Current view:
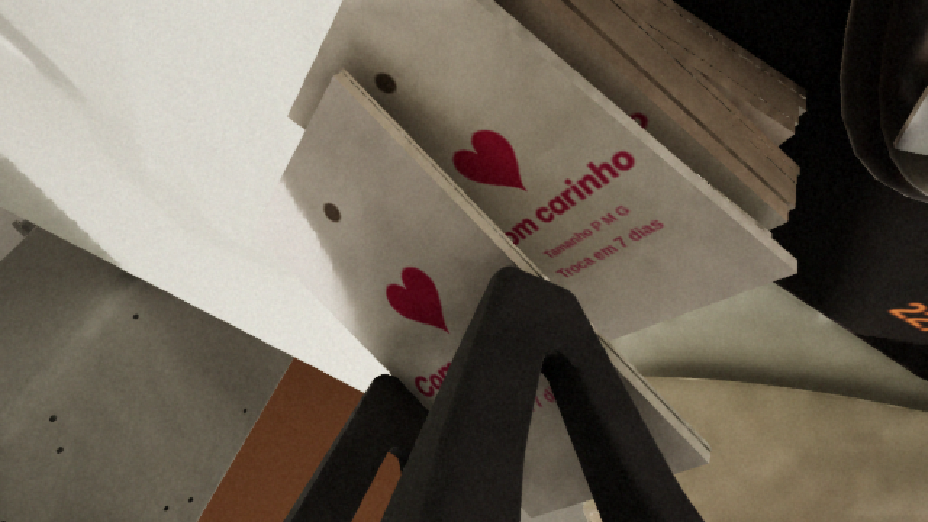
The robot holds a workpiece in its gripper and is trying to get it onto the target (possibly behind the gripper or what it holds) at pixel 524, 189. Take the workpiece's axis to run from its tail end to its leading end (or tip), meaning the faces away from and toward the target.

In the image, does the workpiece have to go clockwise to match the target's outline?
Yes.

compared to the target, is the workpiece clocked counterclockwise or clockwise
counterclockwise

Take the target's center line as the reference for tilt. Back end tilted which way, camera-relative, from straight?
Toward the camera.

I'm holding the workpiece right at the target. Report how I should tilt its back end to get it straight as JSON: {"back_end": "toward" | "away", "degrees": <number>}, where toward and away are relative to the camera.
{"back_end": "away", "degrees": 14.2}

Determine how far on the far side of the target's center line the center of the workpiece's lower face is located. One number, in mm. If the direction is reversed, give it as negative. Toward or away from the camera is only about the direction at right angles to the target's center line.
19

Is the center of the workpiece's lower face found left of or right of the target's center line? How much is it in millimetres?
left, 3 mm
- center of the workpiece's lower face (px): x=455, y=321
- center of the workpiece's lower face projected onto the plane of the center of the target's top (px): x=489, y=242

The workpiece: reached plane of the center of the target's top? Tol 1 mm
no
